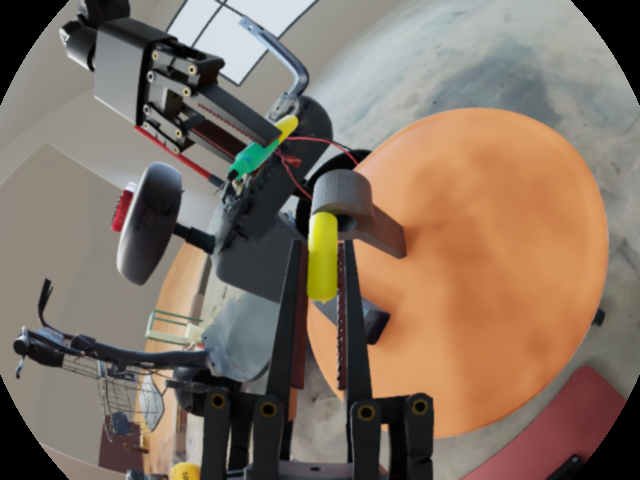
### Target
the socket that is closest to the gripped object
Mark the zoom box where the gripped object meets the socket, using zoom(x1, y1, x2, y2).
zoom(230, 130, 410, 310)
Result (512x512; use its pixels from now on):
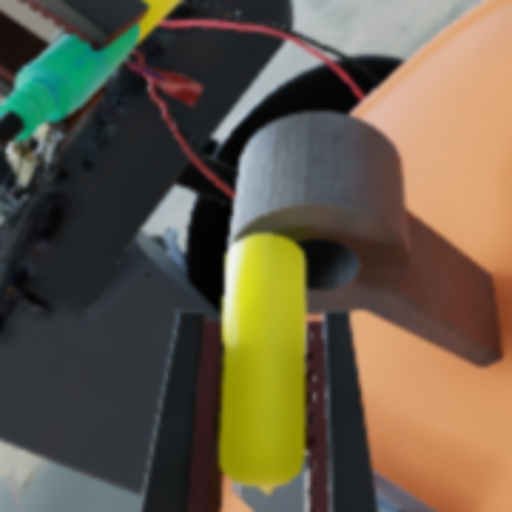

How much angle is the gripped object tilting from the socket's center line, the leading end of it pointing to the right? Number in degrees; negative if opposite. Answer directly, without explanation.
-3

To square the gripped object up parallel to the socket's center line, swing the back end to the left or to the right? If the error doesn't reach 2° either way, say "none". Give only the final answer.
left

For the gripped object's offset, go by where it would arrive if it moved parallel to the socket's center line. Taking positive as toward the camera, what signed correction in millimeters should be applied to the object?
-5.7 mm

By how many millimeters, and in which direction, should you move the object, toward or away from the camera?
5.7 mm away from the camera
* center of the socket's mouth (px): [318, 265]
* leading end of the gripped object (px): [265, 257]
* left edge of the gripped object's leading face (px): [226, 256]
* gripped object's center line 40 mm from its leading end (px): [261, 432]
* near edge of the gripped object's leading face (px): [266, 232]
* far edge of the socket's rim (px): [315, 289]
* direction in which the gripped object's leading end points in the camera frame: [0.03, -0.84, 0.55]
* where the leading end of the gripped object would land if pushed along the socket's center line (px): [266, 245]
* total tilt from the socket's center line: 3°
